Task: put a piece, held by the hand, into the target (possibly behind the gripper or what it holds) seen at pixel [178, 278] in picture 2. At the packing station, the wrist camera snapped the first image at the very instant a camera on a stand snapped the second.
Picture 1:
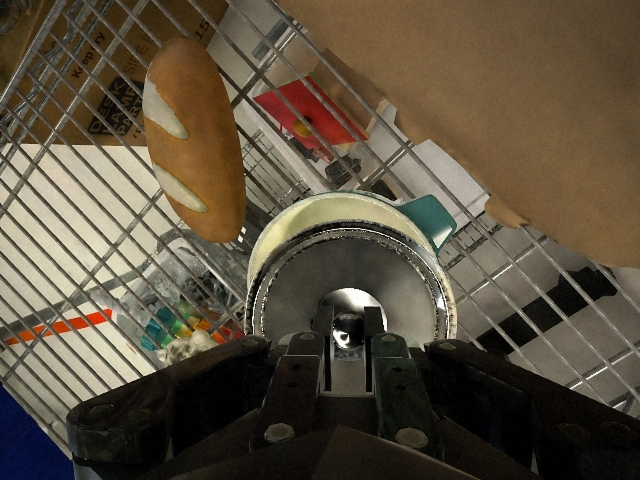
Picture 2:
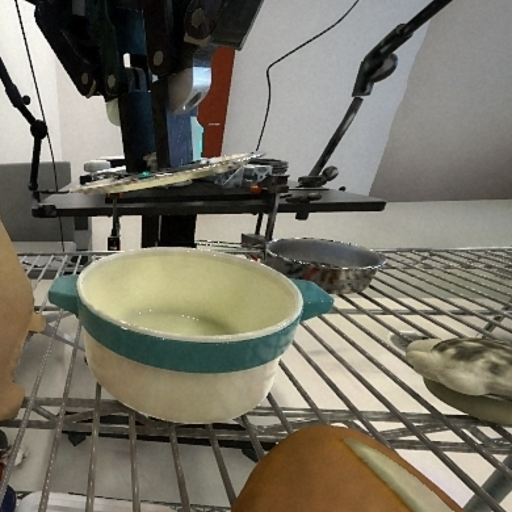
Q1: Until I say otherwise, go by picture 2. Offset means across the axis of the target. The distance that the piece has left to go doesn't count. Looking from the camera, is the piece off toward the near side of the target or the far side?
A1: Far side
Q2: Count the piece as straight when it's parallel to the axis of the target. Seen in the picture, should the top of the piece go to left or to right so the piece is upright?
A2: right
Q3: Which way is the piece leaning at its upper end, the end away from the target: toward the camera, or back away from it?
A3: Back away from it
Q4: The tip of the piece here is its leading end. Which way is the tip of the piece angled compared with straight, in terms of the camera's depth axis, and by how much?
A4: Toward the camera, 2.0°
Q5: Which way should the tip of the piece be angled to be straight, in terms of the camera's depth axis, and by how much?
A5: Away from the camera, 2.0°
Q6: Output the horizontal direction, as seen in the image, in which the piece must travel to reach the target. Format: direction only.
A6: right
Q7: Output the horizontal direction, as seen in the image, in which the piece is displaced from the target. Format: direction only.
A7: left
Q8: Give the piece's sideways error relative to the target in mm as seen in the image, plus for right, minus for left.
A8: -14.9 mm
